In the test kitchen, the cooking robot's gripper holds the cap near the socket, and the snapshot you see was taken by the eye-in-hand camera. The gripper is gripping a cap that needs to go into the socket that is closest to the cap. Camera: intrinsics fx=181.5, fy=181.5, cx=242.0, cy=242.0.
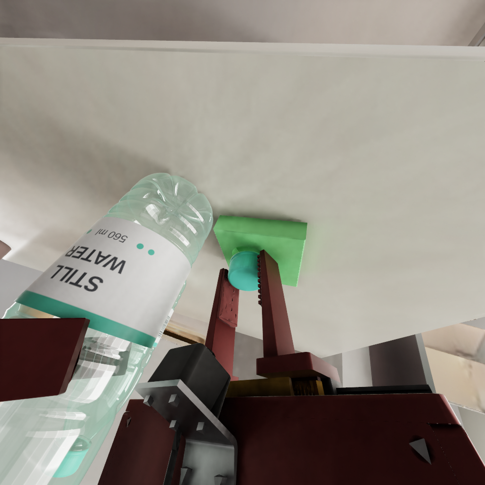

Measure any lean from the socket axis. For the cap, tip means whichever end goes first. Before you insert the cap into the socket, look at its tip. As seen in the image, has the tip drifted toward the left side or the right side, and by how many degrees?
The left side, 8 degrees

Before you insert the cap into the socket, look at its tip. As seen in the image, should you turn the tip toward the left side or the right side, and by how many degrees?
The right side, 8 degrees

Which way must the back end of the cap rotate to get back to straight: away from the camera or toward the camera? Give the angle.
Away from the camera, 15°

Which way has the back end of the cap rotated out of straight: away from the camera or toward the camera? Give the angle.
Toward the camera, 15°

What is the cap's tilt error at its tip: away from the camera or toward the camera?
The tip is off by 15° away from the camera.
